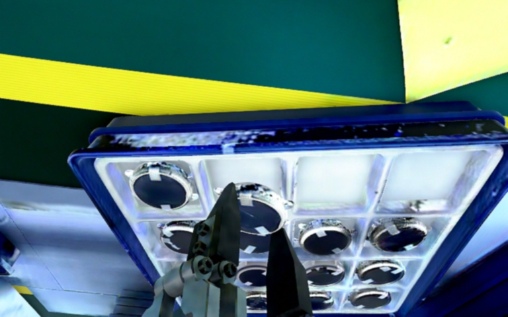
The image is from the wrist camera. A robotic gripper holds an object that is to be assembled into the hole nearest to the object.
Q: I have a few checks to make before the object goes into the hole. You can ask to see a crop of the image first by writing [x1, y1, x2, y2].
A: [170, 80, 360, 270]
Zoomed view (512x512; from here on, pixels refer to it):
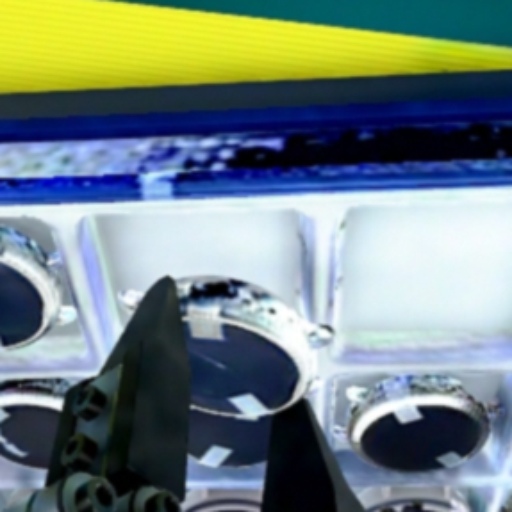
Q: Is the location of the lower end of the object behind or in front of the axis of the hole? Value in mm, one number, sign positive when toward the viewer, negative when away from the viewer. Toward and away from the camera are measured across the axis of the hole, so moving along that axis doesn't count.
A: 7.6
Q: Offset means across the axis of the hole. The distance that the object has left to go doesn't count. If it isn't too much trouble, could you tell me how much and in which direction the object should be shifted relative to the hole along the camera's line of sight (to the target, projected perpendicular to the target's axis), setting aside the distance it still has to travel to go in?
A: 7.6 mm away from the camera
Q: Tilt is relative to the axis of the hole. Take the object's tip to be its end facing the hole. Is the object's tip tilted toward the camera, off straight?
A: Yes.
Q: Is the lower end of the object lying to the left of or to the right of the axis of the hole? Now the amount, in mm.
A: 7.3 mm right
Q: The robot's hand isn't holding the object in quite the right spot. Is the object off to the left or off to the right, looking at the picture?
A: It's off to the right.
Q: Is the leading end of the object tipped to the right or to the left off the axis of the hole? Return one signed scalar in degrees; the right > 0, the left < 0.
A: 8
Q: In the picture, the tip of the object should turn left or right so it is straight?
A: left
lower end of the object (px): [227, 327]
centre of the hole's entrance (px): [200, 294]
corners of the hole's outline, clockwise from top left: [71, 213], [310, 207], [309, 361], [112, 363]
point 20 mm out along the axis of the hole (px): [195, 354]
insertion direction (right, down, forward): [0.04, -0.66, 0.75]
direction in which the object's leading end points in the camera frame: [0.19, -0.69, 0.69]
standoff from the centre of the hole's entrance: 17.4 mm
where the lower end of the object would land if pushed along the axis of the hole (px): [229, 276]
